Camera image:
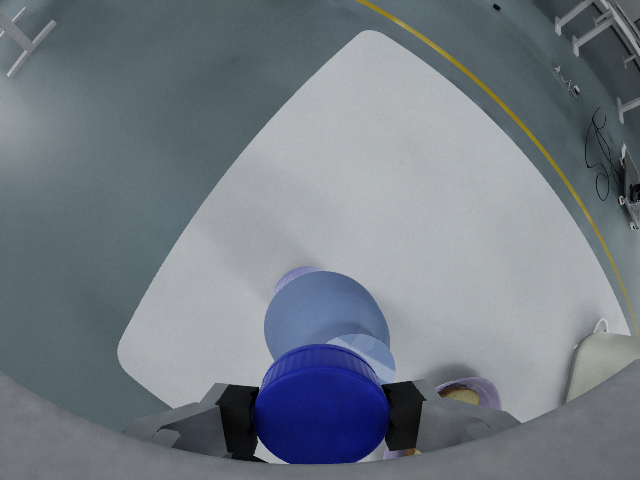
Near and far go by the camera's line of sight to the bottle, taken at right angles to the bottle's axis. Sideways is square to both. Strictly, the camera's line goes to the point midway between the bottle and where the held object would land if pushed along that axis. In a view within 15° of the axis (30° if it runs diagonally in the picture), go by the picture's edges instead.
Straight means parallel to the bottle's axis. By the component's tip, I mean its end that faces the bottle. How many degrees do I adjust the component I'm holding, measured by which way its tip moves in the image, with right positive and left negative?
-8°

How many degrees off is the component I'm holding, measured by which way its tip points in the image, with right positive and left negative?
8°

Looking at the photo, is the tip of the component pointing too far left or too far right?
It's pointing too far right.

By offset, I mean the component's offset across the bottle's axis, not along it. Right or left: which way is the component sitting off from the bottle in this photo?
left

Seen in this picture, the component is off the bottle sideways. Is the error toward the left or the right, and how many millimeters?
Toward the left, 13.6 mm

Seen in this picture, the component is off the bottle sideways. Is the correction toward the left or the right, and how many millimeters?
Toward the right, 13.6 mm
